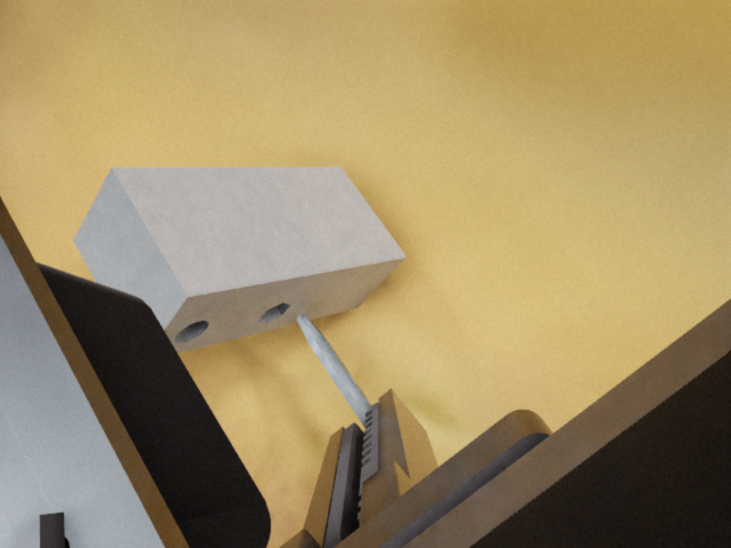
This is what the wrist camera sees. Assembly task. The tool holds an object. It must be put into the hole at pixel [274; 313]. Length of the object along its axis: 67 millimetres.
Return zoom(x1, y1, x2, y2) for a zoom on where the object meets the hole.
zoom(250, 240, 400, 390)
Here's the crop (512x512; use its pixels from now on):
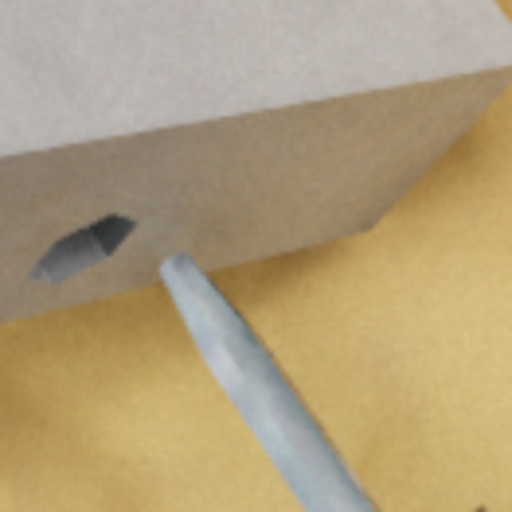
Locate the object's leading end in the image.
(173, 262)
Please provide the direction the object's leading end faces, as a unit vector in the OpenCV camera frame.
[-0.55, -0.74, 0.39]
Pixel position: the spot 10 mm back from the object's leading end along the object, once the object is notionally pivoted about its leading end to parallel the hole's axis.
(248, 376)
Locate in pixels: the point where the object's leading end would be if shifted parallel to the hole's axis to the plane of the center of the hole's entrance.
(162, 244)
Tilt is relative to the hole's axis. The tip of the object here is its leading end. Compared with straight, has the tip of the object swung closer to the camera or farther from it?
farther
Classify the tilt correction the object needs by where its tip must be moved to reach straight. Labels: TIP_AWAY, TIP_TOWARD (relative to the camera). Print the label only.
TIP_TOWARD
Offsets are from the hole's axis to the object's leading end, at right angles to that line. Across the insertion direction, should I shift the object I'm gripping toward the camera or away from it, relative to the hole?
I should shift it toward the camera.
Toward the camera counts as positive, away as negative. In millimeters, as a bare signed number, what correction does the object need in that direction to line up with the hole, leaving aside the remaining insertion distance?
8.0
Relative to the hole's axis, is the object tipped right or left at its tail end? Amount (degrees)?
1.2° right
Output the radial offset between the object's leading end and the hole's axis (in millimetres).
9.3
